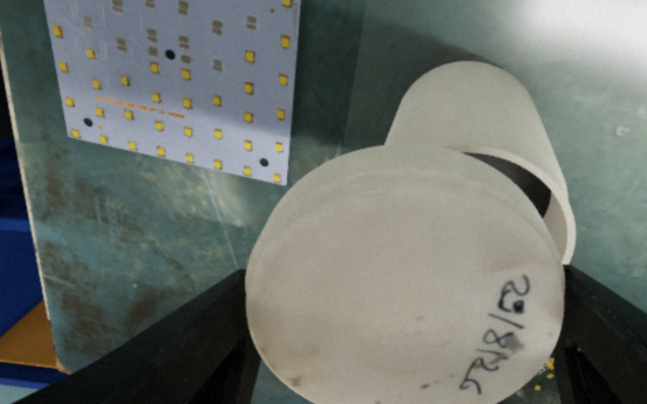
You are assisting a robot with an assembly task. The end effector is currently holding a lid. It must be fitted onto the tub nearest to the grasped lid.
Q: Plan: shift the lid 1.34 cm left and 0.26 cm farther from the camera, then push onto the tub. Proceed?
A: No. That move goes the wrong way. Swing the lid's back end 7° left, pivoting on its leading end. Move the lid 1.34 cm right and 0.26 cm farther from the camera. Then guide it straight on.

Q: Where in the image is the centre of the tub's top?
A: (465, 239)

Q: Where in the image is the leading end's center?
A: (405, 269)

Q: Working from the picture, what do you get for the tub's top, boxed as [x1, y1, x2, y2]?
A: [363, 144, 575, 316]

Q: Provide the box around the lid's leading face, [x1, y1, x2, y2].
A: [262, 142, 548, 366]

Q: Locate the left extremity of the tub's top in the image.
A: (360, 228)

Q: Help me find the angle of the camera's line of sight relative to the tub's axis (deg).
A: 39

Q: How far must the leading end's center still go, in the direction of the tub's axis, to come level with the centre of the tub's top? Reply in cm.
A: 1.57 cm

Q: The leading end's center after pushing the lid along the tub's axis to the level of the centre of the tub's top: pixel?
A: (413, 225)

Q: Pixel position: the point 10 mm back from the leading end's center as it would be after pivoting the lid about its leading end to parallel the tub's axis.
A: (399, 304)

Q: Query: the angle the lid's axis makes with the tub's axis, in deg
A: 7
